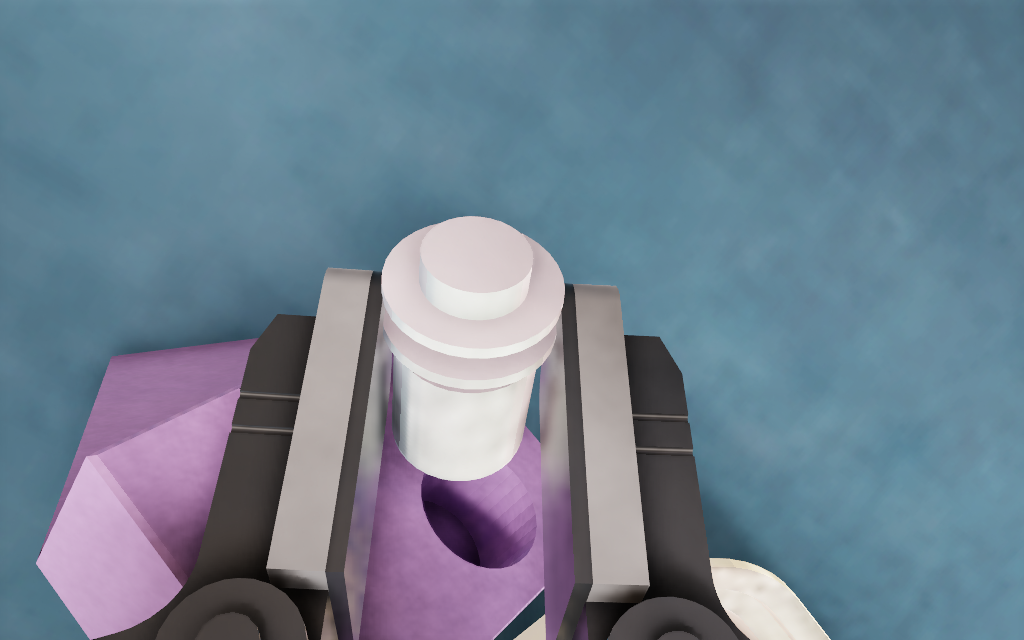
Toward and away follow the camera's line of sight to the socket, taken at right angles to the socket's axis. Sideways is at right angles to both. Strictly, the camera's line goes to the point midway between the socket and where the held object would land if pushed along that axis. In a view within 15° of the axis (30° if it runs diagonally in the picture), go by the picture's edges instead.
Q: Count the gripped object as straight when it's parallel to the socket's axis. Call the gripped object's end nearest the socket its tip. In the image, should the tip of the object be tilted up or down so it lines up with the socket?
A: up
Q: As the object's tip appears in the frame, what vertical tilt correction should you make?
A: Tip tilted up
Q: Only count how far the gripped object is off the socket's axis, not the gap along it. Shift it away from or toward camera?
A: Away
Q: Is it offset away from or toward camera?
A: Toward
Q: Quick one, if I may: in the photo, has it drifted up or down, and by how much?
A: Up, 9.2 mm
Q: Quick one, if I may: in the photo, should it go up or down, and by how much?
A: Down, 9.2 mm
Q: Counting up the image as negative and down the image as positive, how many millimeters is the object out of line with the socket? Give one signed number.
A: -9.2 mm
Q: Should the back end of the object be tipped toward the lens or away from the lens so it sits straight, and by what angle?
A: Away from the lens, 15°
